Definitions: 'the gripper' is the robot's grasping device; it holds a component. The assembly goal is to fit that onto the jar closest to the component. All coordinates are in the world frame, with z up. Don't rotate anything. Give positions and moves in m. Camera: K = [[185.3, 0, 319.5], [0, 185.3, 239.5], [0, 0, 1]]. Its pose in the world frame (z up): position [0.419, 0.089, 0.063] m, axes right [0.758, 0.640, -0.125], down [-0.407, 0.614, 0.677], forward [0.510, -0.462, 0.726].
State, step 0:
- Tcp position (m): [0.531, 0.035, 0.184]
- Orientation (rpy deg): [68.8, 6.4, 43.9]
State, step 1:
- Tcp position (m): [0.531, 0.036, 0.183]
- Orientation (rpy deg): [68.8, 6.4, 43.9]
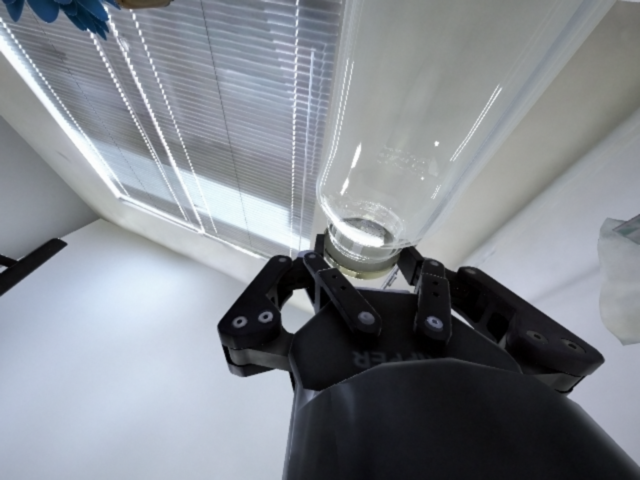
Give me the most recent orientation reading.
[68.8, 6.4, 43.9]
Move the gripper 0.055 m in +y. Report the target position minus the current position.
[0.000, 0.055, 0.000]
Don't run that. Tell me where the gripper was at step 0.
[0.531, 0.035, 0.184]
